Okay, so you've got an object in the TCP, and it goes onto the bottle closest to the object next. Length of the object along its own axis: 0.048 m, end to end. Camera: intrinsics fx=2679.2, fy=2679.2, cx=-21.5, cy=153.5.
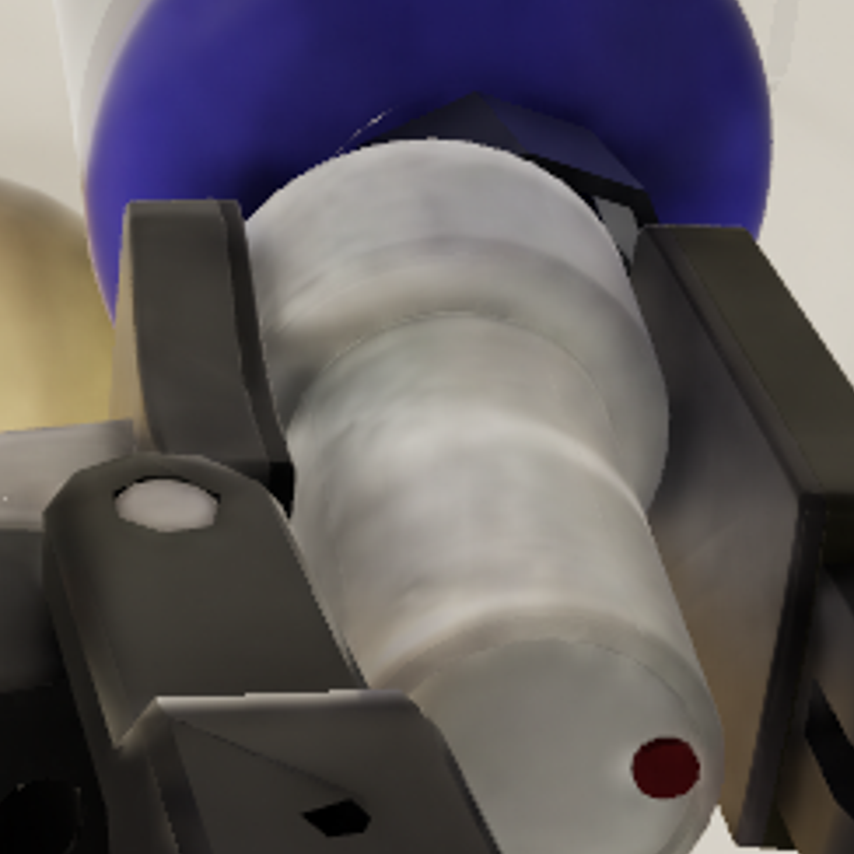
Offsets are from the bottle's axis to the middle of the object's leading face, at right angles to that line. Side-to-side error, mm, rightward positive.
-7.7 mm
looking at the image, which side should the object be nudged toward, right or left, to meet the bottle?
right
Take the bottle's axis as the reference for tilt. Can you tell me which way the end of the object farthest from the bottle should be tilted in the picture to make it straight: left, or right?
Right
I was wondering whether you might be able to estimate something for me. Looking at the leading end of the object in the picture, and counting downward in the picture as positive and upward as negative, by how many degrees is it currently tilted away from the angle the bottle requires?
-1.8°
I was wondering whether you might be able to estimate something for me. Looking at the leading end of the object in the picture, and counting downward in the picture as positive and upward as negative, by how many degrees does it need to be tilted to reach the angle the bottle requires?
+1.8°
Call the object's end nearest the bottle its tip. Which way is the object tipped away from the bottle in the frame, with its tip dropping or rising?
rising
